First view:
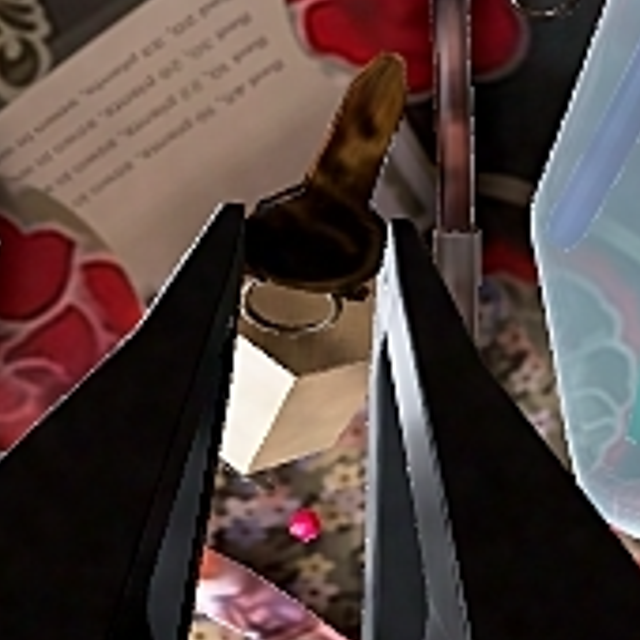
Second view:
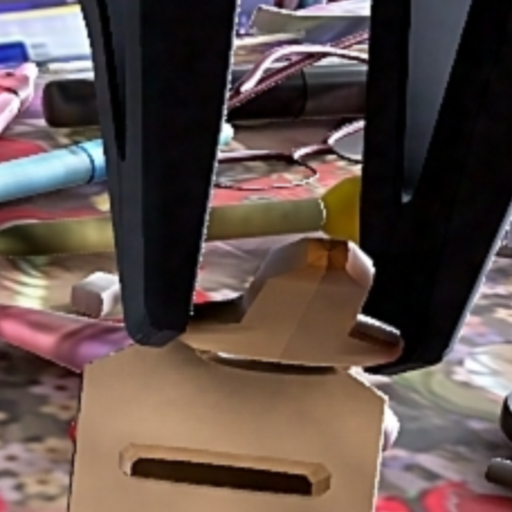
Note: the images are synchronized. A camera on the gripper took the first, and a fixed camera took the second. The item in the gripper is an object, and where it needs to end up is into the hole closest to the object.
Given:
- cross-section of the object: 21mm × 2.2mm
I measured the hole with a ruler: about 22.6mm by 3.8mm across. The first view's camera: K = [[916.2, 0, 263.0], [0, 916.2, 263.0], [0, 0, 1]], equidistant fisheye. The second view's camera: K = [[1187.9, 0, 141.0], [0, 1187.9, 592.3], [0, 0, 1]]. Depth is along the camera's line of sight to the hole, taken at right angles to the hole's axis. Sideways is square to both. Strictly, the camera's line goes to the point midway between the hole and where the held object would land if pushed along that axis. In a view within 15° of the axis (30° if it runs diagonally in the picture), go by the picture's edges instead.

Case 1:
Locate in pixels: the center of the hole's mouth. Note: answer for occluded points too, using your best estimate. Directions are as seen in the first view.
(304, 280)
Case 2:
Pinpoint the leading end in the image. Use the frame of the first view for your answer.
(278, 331)
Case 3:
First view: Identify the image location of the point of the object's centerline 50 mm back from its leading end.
(379, 91)
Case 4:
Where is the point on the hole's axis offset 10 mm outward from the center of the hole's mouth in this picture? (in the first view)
(321, 243)
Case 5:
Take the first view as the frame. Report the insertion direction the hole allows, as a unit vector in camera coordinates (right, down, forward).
[-0.22, 0.58, 0.78]
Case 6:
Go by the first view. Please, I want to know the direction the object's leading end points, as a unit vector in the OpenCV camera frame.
[-0.22, 0.60, 0.77]
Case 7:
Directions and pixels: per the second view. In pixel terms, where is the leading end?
(269, 366)
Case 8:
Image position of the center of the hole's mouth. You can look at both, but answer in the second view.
(224, 469)
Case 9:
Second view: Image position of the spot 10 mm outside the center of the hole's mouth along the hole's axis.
(226, 463)
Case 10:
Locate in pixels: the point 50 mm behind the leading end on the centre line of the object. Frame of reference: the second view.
(319, 270)
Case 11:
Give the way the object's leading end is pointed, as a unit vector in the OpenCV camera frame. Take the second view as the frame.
[0.04, -0.07, 1.00]
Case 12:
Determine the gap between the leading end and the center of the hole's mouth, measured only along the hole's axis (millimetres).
0.5 mm
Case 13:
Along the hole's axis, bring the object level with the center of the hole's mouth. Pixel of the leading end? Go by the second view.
(268, 367)
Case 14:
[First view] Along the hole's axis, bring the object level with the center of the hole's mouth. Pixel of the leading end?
(277, 333)
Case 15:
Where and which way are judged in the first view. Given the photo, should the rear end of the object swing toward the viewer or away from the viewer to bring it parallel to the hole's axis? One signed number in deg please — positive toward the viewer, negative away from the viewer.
1
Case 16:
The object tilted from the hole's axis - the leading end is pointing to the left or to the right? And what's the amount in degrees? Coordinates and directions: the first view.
Right, 1°
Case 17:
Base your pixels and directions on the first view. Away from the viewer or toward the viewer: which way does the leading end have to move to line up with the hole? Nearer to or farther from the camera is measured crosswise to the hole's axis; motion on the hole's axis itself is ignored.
Away
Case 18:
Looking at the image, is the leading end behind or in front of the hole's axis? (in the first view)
In front
